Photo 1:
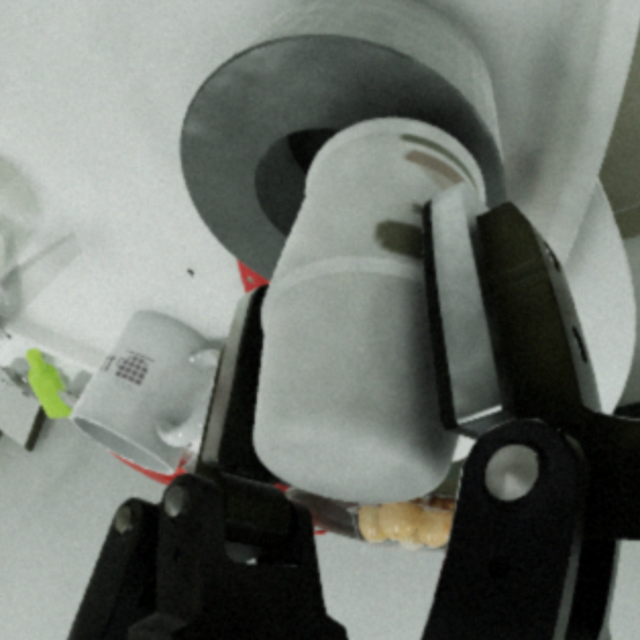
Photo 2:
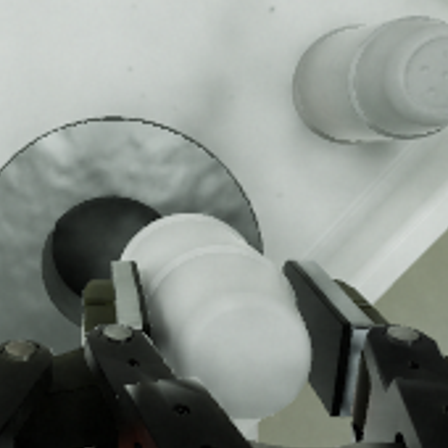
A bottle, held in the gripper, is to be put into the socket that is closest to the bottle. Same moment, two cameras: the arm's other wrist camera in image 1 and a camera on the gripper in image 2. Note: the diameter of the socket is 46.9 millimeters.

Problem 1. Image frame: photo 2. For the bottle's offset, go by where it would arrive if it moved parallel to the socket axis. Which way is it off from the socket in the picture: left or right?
Right

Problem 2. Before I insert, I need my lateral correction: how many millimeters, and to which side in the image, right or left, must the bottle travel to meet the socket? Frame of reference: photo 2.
23.1 mm, left

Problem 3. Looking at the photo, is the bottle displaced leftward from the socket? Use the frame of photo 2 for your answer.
No

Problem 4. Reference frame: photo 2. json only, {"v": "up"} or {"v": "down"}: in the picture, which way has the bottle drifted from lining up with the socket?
{"v": "down"}

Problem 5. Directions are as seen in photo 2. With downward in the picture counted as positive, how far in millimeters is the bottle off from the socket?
+1.6 mm

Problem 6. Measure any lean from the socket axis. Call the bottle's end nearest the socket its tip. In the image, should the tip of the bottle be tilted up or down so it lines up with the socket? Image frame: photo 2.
up

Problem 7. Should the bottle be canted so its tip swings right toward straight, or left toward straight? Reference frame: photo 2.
Right

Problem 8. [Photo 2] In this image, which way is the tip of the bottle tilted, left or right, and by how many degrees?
Left, 5 degrees

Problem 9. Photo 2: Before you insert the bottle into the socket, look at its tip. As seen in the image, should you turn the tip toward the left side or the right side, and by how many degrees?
The right side, 5 degrees
